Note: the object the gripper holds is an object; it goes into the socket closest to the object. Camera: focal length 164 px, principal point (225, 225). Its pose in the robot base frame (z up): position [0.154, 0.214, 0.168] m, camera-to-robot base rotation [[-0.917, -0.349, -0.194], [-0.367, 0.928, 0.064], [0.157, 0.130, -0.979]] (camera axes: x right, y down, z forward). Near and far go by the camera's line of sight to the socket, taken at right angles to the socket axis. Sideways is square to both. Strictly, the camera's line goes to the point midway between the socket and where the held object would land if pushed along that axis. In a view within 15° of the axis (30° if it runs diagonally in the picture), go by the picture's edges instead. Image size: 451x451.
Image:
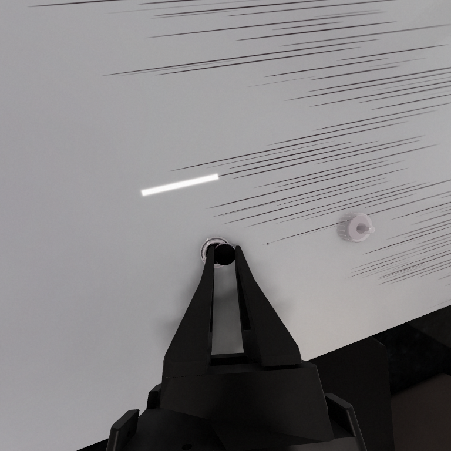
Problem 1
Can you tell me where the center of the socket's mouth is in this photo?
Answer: (216, 254)

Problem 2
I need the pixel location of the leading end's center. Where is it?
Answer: (224, 253)

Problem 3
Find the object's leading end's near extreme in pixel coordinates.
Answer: (220, 243)

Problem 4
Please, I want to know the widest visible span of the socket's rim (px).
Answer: 25

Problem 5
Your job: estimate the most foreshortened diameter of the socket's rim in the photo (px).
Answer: 24

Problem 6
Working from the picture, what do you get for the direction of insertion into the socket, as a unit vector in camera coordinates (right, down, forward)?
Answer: [-0.16, -0.13, 0.98]

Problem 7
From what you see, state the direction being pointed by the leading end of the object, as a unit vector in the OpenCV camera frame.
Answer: [-0.06, -0.19, 0.98]

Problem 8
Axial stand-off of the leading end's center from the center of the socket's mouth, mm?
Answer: Unclear at this size: about 0 to 14 mm. A closer look would settle it.

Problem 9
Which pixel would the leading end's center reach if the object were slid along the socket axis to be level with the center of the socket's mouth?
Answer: (224, 252)

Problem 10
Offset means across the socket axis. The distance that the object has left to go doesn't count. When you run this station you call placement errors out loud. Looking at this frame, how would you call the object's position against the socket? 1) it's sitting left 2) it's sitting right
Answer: 2

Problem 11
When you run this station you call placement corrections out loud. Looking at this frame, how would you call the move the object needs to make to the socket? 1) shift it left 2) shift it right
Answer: 1

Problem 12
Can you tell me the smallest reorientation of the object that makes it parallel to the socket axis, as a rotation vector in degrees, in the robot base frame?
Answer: [5, -4, 0]

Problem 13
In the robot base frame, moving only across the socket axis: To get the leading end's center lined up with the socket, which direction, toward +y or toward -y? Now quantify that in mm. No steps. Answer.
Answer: 4 mm +y

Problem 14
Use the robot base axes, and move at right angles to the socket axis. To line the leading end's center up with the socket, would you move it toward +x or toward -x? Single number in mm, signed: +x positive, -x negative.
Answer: +6

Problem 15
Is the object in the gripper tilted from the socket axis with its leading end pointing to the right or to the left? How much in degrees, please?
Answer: Unclear from this view: somewhere between 19 degrees left and 14 degrees right. A closer look or another angle would help.

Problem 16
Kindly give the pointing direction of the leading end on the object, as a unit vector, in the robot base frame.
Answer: [-0.07, -0.09, -0.99]

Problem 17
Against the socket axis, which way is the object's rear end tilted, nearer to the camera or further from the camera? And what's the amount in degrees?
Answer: Can't tell exactly from this view: somewhere between 26 degrees nearer and 7 degrees further. A closer look or another angle would help.

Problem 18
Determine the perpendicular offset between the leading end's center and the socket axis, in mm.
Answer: 7
